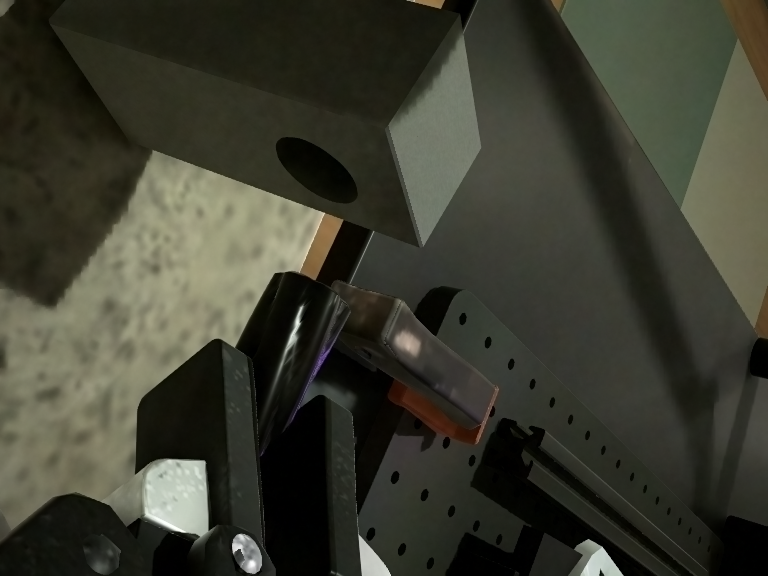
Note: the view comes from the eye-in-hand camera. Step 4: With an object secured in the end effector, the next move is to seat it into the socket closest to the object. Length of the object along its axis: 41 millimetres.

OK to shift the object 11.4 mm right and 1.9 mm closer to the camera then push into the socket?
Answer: Not yet. That move goes the wrong way. Swing the object's rear end 4° left and 3° closer to the camera, pivoting on its leading end. Shift the object 11.4 mm left and 1.9 mm closer to the camera. Then slide it straight in.
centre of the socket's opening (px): (316, 171)
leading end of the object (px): (314, 289)
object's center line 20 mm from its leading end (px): (262, 386)
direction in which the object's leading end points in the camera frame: [0.43, -0.85, 0.30]
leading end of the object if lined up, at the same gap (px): (262, 252)
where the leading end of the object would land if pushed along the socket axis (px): (365, 208)
